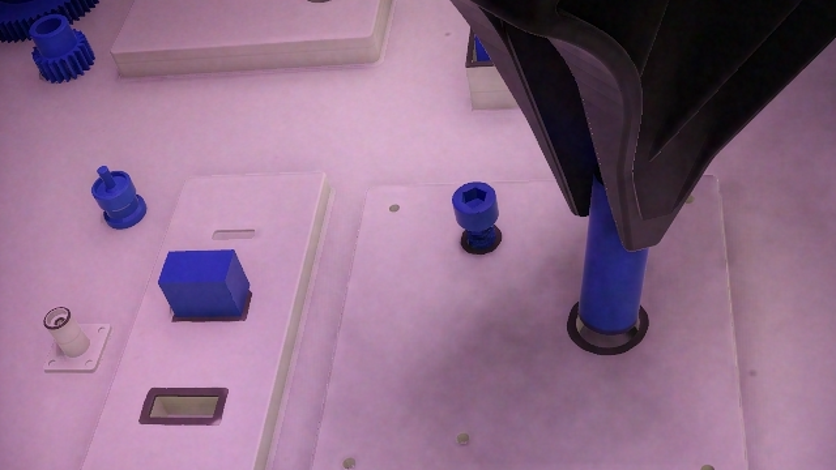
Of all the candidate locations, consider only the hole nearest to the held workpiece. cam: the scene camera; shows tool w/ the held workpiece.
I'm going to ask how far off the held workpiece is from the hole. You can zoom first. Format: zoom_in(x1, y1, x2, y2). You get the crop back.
zoom_in(510, 190, 710, 390)
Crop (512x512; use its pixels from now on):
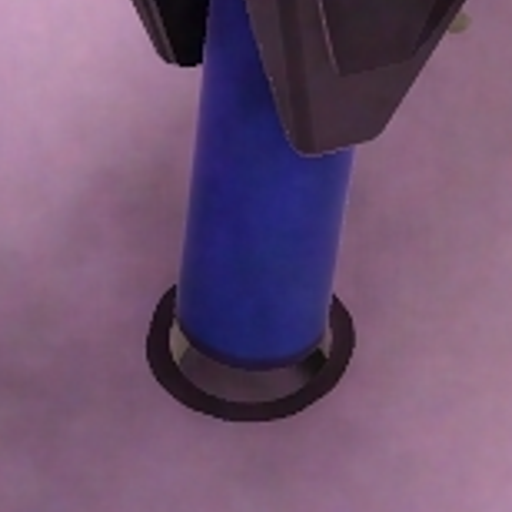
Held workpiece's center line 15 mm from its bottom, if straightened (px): (245, 229)
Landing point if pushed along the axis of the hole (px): (251, 338)
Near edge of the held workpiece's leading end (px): (254, 374)
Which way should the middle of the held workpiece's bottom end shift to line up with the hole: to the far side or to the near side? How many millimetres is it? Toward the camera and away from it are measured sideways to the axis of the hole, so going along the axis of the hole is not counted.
0 mm
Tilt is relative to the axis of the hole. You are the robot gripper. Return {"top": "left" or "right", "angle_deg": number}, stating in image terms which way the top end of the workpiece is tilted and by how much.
{"top": "right", "angle_deg": 8}
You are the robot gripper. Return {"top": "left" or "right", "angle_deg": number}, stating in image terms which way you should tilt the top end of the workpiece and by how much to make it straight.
{"top": "left", "angle_deg": 8}
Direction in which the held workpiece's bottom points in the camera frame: [0.02, 0.75, 0.66]
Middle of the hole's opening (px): (250, 337)
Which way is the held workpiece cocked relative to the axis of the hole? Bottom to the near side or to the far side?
Near side
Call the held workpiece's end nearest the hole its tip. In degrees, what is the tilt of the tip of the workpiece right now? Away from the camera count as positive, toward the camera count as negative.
-7°
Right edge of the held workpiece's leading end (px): (326, 322)
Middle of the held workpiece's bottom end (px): (250, 318)
